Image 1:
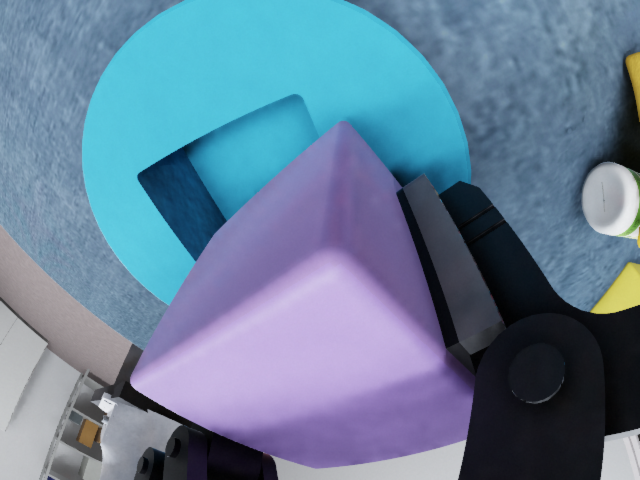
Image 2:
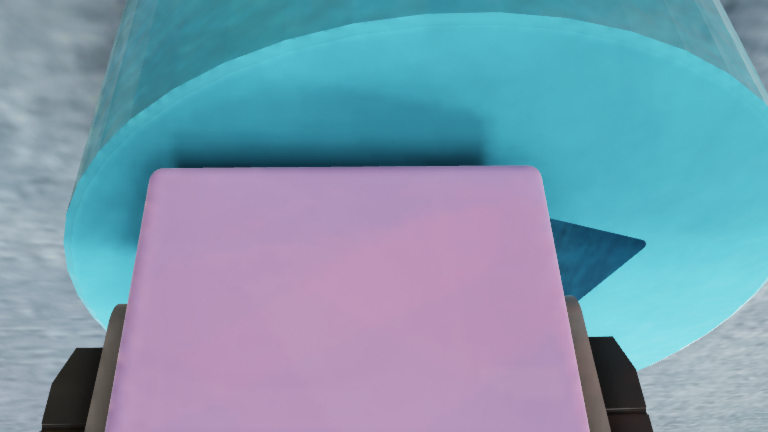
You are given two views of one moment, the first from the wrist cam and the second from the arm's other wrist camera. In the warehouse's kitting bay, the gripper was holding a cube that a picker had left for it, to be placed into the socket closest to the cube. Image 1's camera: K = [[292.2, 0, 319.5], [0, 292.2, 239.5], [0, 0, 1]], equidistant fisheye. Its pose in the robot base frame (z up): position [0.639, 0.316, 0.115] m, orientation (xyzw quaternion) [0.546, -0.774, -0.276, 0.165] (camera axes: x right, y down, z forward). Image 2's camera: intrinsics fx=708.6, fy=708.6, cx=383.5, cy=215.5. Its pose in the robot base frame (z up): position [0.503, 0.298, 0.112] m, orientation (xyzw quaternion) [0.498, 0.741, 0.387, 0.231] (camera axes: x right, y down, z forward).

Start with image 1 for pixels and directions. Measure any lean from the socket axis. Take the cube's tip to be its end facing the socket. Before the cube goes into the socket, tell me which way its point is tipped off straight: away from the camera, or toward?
Away
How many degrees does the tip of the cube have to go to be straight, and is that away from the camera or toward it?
3°, toward the camera
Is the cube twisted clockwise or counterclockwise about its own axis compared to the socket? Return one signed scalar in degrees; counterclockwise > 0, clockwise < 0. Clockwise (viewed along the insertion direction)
21
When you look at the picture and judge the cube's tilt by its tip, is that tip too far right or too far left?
The tip is too far right.
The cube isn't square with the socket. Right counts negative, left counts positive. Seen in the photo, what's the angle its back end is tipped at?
3°
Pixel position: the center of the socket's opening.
(251, 222)
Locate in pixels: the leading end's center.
(335, 247)
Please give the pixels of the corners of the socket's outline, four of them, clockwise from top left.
(134, 175), (299, 91), (370, 268), (228, 301)
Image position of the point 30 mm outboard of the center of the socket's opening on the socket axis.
(221, 300)
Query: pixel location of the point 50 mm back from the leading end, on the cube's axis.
(320, 426)
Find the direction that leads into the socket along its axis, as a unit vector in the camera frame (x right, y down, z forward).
[0.05, -0.61, 0.79]
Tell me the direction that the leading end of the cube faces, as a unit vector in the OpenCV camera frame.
[0.09, -0.56, 0.82]
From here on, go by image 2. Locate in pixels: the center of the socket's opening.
(430, 297)
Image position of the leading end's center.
(349, 260)
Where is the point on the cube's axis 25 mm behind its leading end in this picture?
(350, 417)
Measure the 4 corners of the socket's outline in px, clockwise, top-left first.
(344, 170), (651, 241), (484, 376), (246, 343)
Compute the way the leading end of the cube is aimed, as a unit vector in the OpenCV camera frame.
[-0.03, -0.84, 0.54]
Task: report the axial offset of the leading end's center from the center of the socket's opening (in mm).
4 mm
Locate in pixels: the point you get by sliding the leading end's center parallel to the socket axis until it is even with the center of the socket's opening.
(349, 237)
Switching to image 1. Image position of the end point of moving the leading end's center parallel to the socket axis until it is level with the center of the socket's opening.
(335, 237)
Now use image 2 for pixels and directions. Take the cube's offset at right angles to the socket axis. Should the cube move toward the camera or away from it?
away
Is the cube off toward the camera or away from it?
toward
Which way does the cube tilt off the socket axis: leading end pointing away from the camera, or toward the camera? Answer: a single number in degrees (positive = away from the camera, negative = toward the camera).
-4
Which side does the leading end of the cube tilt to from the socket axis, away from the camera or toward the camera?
Toward
